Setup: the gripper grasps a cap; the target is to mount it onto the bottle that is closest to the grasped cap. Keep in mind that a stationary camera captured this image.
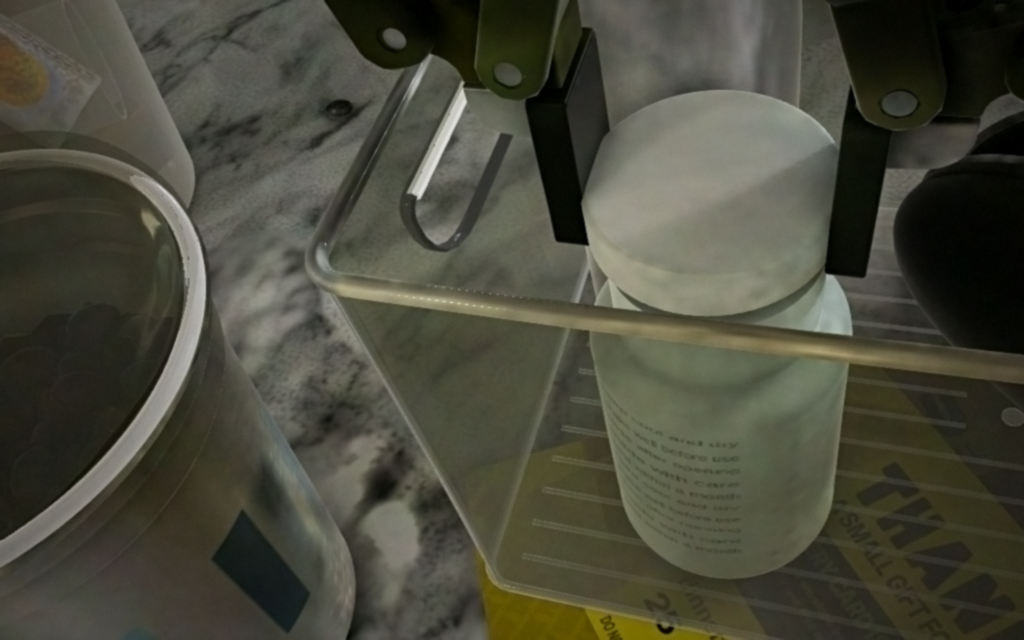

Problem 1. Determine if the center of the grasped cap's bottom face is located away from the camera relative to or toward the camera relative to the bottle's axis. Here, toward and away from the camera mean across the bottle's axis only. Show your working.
Leading end at (710,216), bottle at (714,240)
Gap along the axis ≈ 0.6 mm
Pushed straight on, it lands at (711,219)
Its miss has a component of 21.2 px away from the camera
Scale that way ≈ 4.03 px/mm
Offset = 21.2 / 4.03 = 5.3 mm
Final answer: away

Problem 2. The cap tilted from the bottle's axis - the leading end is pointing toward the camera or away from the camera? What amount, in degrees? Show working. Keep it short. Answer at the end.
If it were straight, the cap would be seen about 42° from end-on
It's seen about 42° from end-on
Its rear end leans 42 - 42 = 0°
Final answer: 0°

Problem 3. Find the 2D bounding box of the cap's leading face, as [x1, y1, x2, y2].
[587, 130, 840, 317]

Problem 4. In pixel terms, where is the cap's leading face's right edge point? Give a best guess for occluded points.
(841,207)

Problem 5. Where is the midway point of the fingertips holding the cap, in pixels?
(713,228)

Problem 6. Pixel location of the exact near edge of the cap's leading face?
(716,317)

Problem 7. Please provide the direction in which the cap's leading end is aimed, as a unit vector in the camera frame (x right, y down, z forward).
[0.19, 0.59, 0.78]

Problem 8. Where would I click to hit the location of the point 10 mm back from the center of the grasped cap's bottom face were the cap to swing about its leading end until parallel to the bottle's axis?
(708,179)

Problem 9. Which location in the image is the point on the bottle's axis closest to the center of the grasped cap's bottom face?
(714,238)

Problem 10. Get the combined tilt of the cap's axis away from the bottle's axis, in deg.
0°
